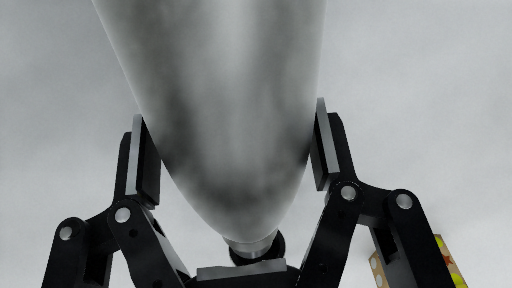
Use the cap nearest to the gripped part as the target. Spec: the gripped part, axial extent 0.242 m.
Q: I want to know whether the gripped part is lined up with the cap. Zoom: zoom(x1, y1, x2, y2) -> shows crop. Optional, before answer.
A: zoom(150, 68, 370, 288)
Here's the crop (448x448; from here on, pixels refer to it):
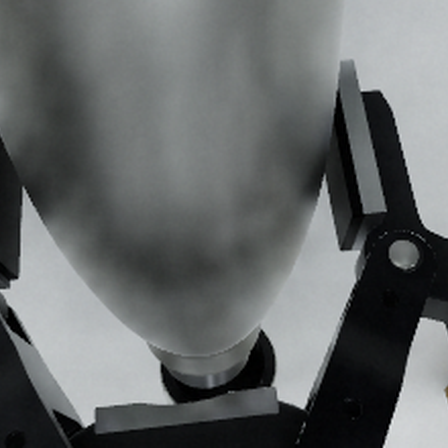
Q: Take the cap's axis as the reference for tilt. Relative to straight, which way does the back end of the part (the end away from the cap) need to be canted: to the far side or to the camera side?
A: Far side
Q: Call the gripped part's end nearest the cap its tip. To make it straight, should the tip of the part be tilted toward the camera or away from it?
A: The tip should be tilted 5° toward the camera.
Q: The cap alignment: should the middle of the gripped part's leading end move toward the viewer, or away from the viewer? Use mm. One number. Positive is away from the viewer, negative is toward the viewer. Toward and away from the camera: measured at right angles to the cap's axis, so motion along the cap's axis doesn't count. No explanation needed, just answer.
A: -2
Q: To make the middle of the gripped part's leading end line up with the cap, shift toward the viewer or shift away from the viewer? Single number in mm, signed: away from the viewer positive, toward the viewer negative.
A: -2
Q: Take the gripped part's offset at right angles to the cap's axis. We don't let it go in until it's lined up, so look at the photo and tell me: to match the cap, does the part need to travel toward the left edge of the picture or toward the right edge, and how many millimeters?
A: Toward the right edge, 4 mm
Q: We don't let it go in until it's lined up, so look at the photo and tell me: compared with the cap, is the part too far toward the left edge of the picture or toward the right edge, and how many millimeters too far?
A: Toward the left edge, 4 mm
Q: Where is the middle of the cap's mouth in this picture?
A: [217, 360]
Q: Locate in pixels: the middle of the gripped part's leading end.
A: [205, 343]
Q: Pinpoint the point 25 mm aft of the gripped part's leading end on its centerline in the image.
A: [200, 310]
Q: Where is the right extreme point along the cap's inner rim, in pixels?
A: [264, 354]
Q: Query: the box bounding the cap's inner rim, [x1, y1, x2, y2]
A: [171, 319, 263, 404]
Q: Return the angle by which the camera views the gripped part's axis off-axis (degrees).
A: 25°
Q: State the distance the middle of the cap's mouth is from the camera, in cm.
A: 25.1 cm
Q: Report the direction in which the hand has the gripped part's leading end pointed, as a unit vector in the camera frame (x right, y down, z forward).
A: [0.05, 0.65, 0.76]
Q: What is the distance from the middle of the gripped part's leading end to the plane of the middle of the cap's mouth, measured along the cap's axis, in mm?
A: 9 mm
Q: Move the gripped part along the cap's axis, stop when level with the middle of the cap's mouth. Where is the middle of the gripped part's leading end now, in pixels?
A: [207, 356]
